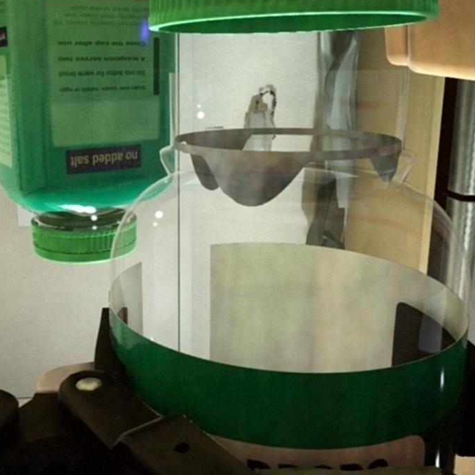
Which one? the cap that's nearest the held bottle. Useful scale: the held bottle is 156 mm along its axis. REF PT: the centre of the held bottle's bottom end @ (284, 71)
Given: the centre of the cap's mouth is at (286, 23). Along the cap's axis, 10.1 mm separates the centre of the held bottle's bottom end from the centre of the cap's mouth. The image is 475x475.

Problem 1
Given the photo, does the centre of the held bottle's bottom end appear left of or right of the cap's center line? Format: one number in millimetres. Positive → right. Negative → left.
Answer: 0

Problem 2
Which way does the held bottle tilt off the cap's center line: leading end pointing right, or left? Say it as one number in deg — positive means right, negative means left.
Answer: 0

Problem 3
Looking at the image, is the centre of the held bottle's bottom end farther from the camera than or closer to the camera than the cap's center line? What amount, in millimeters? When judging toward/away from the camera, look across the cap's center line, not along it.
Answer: Unclear from this view: somewhere between 6 mm closer and 9 mm farther. I'd look again from closer, or from another side.

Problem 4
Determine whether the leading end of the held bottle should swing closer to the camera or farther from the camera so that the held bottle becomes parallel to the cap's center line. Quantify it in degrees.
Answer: 1° closer
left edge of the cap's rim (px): (159, 26)
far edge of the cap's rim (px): (285, 29)
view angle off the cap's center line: 87°
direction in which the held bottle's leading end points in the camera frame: [-0.02, -0.98, -0.20]
